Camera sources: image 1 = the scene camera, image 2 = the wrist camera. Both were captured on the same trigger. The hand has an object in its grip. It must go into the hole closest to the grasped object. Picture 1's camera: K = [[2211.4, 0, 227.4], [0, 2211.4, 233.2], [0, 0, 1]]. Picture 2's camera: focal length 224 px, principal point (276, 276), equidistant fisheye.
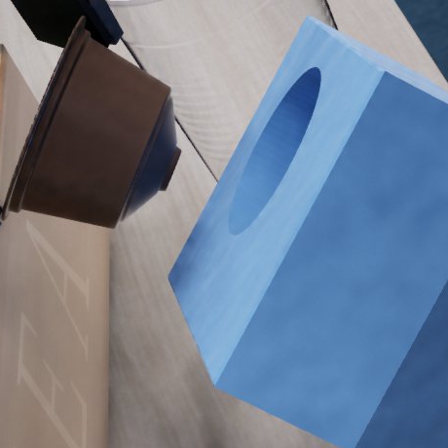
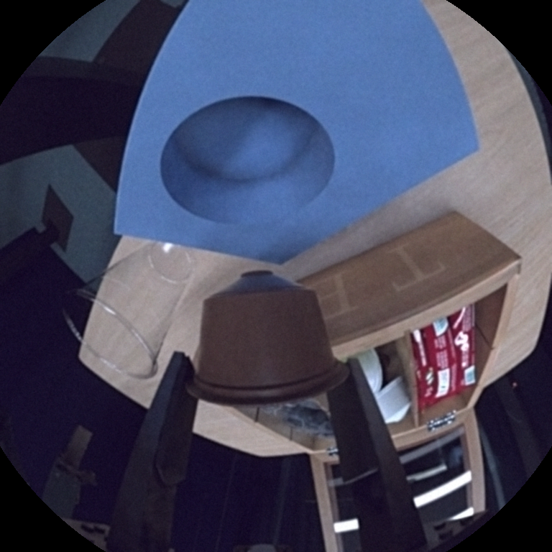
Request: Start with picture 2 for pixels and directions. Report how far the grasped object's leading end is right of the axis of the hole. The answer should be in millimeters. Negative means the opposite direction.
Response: +0.1

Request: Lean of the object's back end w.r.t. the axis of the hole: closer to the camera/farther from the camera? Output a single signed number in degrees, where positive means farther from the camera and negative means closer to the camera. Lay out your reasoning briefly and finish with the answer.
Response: If it were straight, the object would be seen about 69° from end-on
It's seen about 79° from end-on
Its back end leans 79 - 69 = 10° farther from the camera, so its leading end points closer to the camera
Answer: +10

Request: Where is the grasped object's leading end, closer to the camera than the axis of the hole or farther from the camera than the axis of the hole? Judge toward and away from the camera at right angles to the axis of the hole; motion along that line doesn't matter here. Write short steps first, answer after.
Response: Picture 2: leading end at (256, 273), hole at (248, 176)
Picture 1: leading end at (173, 171), hole at (273, 151)
Let g be the gap along the axis, d the offset away from picture 2's camera, and s the offset to the right in picture 2
s ≈ 0.1 mm
In picture 2 it looks 32.3 mm out along the axis: 0.69 g + 0.72 d = 32.3
In picture 1 it looks 19.8 mm out along the axis: 0.98 g + 0.18 d - 0.11 s = 19.8
Solving: g = 14.5 mm, d = 30.9 mm
Answer: farther
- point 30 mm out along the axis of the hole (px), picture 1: (162, 94)
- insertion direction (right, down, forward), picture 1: [0.87, 0.44, 0.21]
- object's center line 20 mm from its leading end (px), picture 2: (262, 331)
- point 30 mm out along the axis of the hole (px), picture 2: (258, 289)
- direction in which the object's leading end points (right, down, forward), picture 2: [-0.10, -0.98, 0.16]
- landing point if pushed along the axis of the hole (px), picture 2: (253, 236)
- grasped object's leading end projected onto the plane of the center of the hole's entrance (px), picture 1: (225, 196)

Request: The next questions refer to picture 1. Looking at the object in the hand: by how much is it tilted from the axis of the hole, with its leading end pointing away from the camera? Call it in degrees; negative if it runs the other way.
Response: -10

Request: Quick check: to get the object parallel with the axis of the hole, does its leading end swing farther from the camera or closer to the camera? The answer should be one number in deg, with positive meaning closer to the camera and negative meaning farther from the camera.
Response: -10

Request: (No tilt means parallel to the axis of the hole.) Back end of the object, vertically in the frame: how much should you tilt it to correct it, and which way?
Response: 5°, up

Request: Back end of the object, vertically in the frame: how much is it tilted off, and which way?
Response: 5°, down
